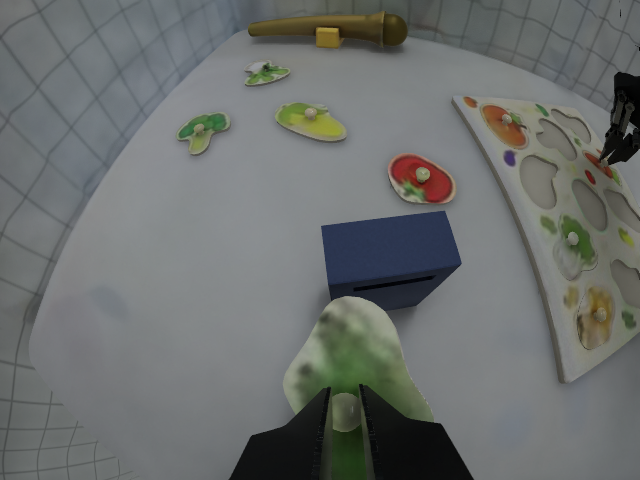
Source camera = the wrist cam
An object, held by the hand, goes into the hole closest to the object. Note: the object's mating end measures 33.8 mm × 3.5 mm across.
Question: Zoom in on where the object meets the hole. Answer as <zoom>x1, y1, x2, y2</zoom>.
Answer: <zoom>150, 110, 520, 480</zoom>
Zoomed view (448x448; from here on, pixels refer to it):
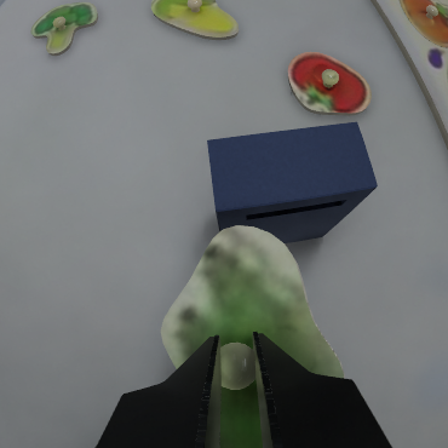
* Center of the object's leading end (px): (232, 229)
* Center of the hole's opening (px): (297, 210)
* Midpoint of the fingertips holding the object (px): (236, 340)
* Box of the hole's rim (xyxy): [245, 199, 347, 220]
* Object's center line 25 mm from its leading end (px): (243, 311)
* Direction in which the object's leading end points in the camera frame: [-0.09, -0.78, 0.62]
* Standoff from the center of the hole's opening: 7 mm
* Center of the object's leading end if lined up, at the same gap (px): (300, 229)
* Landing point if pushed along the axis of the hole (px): (229, 206)
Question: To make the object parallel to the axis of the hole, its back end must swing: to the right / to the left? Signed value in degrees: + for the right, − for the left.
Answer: -2
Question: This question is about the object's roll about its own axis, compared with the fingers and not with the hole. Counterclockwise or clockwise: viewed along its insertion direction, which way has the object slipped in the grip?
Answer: It has slipped counterclockwise in the grip.
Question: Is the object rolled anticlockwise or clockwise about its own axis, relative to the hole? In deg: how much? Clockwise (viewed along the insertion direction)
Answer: 24 degrees anticlockwise
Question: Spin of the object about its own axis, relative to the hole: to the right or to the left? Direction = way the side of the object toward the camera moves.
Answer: Left
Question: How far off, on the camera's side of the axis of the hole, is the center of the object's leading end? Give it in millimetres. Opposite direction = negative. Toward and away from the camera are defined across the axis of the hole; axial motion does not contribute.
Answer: 19
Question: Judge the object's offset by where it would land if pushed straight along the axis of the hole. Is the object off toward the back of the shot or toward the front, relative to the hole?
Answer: Toward the front
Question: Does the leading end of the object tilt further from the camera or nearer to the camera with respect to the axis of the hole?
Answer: Further
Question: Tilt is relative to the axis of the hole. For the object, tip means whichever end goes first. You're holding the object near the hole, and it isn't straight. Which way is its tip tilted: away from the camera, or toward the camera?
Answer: away
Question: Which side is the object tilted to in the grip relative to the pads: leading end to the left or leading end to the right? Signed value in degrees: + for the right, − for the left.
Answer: -3
